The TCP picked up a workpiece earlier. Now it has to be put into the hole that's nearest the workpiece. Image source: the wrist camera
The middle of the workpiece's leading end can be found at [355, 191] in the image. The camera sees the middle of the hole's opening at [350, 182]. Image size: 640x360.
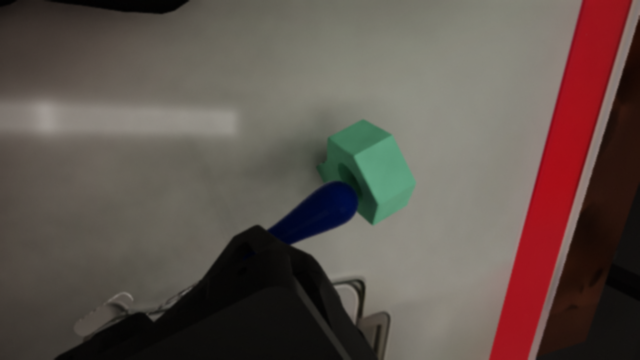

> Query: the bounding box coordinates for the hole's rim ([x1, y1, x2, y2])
[337, 162, 362, 201]
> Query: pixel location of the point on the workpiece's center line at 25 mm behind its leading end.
[310, 218]
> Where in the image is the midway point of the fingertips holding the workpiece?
[254, 242]
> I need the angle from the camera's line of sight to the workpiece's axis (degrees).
85
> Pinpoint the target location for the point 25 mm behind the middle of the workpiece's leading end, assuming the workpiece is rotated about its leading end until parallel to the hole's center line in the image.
[310, 216]
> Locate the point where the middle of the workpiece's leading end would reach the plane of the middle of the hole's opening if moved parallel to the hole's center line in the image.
[361, 187]
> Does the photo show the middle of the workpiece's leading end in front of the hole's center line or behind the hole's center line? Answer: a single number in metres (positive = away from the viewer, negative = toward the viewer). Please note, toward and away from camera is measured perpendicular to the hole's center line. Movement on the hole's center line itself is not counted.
-0.0110
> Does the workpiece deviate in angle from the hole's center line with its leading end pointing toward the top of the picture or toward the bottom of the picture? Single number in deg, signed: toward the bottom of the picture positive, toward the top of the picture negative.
-1
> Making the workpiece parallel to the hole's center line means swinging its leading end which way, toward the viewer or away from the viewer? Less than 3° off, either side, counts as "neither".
away
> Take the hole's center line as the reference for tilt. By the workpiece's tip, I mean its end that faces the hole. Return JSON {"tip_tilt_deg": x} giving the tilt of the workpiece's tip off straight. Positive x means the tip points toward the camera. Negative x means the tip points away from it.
{"tip_tilt_deg": 13}
